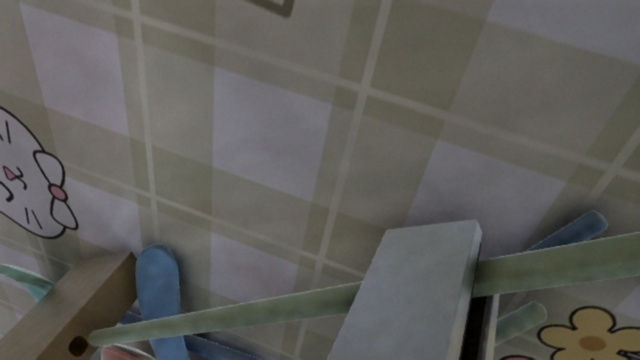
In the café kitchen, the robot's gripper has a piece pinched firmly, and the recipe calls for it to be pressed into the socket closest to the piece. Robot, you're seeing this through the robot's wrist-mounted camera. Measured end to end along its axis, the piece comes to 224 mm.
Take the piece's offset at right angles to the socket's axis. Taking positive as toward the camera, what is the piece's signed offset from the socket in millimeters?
-2 mm
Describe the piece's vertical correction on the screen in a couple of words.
Move it down
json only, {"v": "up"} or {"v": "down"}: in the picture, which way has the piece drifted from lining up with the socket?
{"v": "up"}
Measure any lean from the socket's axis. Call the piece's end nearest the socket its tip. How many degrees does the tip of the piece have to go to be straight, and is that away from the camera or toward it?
4°, away from the camera
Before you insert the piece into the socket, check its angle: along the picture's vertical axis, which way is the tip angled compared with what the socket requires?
Down
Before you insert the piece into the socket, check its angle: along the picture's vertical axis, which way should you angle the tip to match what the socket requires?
Up
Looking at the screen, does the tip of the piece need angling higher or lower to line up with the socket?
Higher
